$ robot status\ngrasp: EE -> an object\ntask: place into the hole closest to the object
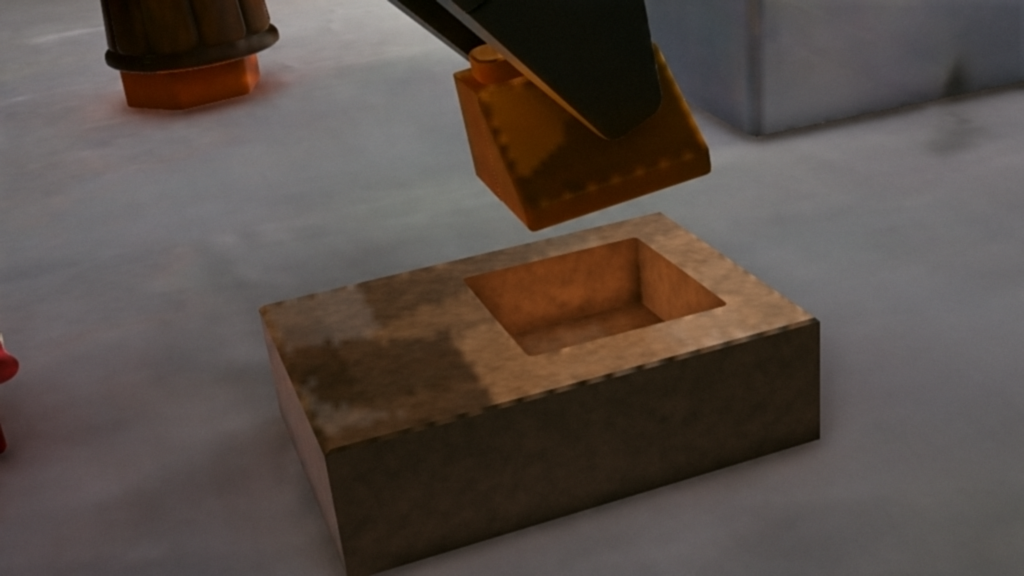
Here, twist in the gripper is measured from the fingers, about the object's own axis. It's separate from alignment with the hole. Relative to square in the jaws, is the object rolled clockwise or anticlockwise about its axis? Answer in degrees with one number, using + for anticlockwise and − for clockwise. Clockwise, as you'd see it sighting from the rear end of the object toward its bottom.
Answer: -3
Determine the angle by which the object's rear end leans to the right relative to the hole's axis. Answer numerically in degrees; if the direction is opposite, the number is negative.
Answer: -6
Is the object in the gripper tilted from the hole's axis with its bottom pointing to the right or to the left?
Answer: Right
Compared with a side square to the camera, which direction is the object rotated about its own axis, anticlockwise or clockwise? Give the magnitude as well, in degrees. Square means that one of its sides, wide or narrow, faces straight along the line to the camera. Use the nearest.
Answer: Anticlockwise, 17°
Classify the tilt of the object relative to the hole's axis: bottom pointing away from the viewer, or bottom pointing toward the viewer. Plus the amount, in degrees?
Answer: Away, 3°
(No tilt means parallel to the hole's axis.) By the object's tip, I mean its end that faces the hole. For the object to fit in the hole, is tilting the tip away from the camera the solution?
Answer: No
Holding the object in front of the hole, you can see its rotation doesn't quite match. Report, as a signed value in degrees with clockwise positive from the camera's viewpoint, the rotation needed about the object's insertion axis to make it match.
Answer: -2 degrees
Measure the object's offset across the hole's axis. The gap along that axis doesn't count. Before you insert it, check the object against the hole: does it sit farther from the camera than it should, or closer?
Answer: Farther
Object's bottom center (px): (588, 174)
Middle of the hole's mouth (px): (588, 291)
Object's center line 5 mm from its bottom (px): (582, 147)
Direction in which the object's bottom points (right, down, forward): [0.20, 0.87, 0.45]
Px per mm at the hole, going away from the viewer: 2.4
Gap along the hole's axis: 21.4 mm
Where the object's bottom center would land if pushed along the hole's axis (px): (597, 288)
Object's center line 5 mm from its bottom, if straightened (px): (585, 146)
